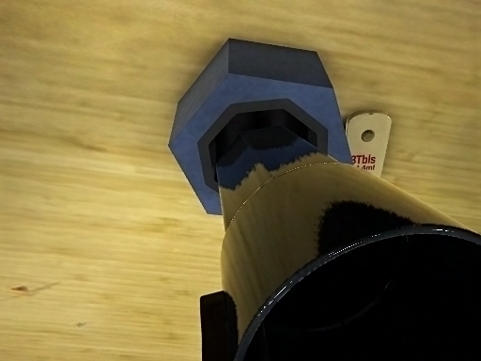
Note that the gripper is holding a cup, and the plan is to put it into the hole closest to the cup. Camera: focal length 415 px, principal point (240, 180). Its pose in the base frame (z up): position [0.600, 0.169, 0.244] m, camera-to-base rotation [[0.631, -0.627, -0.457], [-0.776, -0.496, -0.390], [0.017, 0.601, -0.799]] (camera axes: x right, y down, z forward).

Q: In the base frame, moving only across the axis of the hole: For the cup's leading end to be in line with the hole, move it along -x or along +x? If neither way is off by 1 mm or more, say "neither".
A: neither

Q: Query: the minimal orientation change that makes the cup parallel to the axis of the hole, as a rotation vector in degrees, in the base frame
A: [2, -17, 0]

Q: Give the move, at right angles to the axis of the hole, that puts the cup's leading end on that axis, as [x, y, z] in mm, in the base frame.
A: [0.4, 0.3, 0.0]

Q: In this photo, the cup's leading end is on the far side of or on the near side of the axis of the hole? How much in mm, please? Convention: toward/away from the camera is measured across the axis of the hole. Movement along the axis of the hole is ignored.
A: Far side, 0.5 mm

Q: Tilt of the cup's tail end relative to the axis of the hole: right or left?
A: Right

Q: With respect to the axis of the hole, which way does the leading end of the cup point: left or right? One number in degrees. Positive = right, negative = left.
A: -11

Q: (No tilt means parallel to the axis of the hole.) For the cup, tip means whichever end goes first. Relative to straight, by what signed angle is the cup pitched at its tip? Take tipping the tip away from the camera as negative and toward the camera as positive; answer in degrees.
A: -14°

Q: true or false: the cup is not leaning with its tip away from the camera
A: false
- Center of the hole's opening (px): (263, 158)
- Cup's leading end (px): (265, 174)
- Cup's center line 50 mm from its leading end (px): (292, 216)
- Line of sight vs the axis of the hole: 34 degrees
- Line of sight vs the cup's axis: 25 degrees
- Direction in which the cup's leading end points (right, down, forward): [-0.17, -0.37, 0.91]
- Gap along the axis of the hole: 14.2 mm
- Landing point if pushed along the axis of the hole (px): (263, 159)
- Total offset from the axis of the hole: 0.5 mm
